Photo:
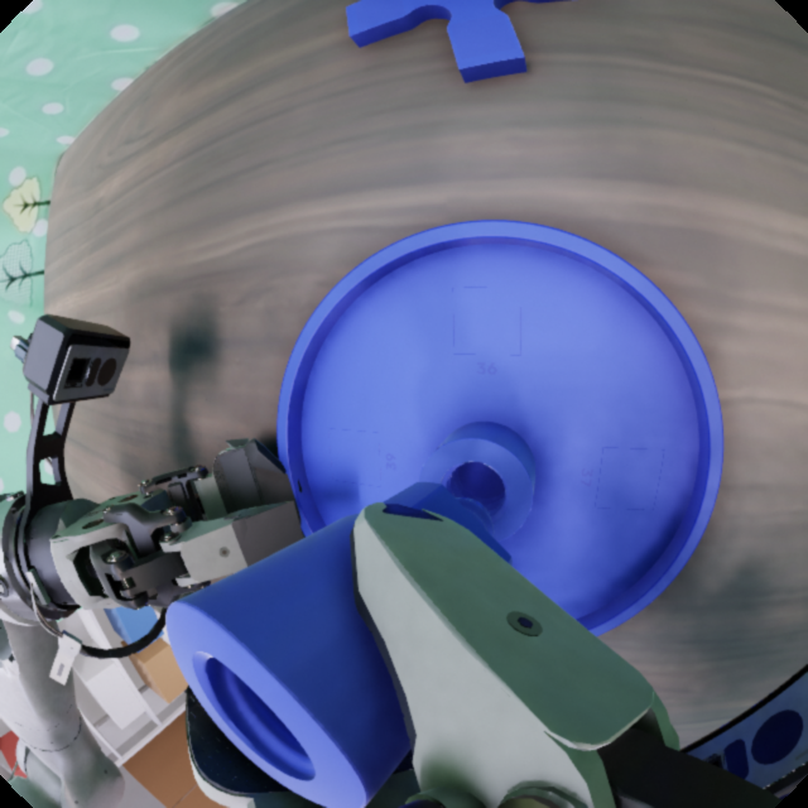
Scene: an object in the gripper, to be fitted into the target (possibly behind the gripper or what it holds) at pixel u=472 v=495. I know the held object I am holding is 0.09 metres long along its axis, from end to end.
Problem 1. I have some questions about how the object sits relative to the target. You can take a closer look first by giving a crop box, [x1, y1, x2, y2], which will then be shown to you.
[260, 390, 640, 770]
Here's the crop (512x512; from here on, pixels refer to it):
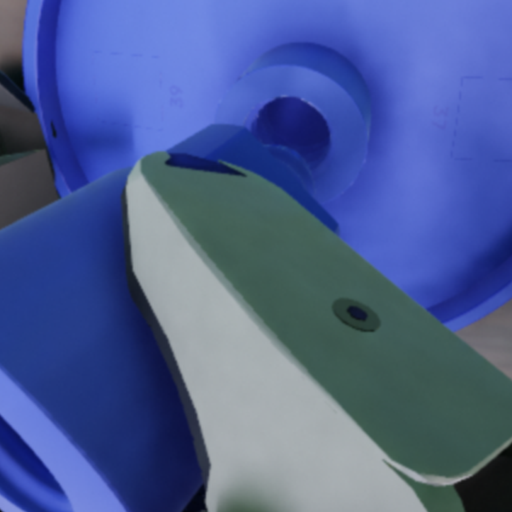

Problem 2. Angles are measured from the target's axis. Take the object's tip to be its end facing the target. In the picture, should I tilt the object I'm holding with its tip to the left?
Yes

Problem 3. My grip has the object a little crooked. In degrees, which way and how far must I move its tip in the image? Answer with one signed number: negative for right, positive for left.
9.2°

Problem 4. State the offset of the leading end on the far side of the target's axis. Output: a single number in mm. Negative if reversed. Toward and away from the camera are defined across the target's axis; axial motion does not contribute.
0.6

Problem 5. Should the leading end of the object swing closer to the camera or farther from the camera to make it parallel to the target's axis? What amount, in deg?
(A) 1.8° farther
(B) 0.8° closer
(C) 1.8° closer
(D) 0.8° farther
C

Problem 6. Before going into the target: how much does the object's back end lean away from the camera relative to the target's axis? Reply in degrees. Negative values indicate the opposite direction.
-1.8

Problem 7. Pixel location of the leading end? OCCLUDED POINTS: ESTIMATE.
(278, 176)

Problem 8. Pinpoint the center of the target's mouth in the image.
(286, 141)

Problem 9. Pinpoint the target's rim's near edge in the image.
(304, 101)

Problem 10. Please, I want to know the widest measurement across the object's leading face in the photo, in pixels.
72

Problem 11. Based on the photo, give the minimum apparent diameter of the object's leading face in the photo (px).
63

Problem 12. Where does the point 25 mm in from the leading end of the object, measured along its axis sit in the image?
(234, 222)

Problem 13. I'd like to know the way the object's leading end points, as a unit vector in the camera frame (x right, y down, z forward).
[0.49, -0.10, 0.87]

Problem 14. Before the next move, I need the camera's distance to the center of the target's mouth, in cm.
14.0 cm

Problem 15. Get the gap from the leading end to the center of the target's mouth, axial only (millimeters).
17.7

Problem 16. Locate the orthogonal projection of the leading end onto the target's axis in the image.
(271, 171)

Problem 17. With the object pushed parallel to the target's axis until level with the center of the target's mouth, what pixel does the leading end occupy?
(292, 146)
